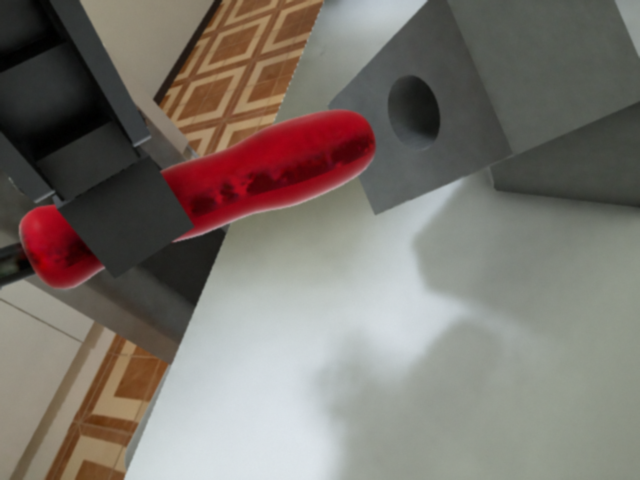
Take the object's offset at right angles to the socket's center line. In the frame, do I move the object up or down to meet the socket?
up

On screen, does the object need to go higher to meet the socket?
Yes

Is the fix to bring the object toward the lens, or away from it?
Toward the lens, 2.2 mm.

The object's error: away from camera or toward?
Away from the camera.

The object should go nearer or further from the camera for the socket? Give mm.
Nearer, 2.2 mm.
